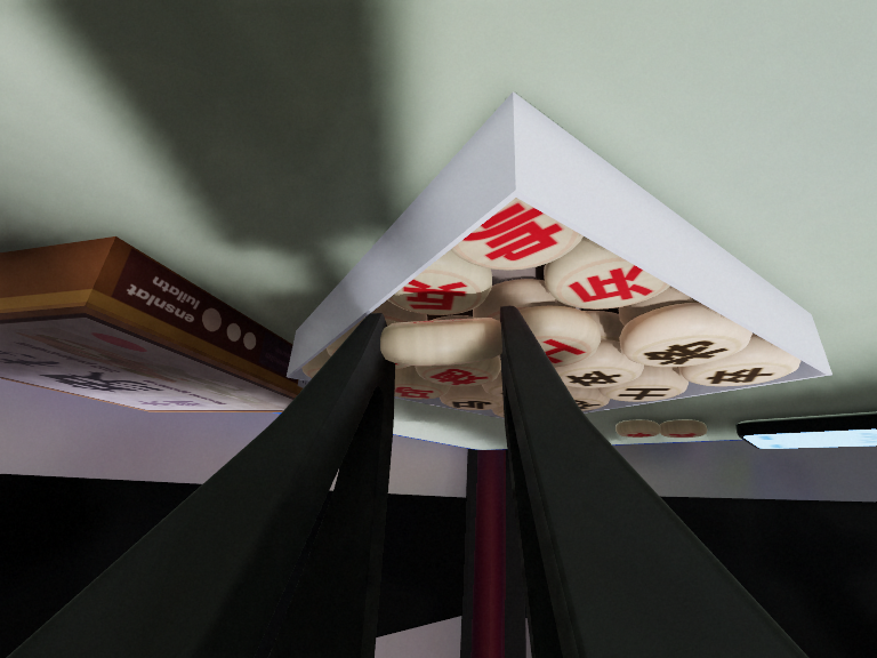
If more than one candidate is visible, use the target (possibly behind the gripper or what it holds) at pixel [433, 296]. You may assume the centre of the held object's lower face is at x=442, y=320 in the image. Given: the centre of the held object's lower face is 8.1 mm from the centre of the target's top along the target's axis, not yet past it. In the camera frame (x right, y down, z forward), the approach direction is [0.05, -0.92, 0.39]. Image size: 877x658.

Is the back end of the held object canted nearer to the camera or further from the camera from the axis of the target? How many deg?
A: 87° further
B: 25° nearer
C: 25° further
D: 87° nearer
C

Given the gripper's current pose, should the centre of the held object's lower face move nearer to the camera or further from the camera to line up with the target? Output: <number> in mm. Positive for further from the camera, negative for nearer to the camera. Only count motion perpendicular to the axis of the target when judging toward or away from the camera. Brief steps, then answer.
Leading end at x=442, y=320, target at x=433, y=296
Gap along the axis ≈ 8.1 mm
Pushed straight on, it lands at x=443, y=287
Its miss has a component of 9.6 px nearer to the camera
Scale that way ≈ 2.12 px/mm
Offset = 9.6 / 2.12 = 4.5 mm
Final answer: 4.5

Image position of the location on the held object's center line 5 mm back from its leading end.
x=443, y=344

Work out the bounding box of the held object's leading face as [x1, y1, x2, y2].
[382, 317, 501, 324]

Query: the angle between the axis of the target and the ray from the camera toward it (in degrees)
62

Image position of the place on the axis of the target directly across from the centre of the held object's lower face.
x=431, y=328

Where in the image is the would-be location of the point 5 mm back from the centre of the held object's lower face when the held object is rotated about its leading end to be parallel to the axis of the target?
x=440, y=342
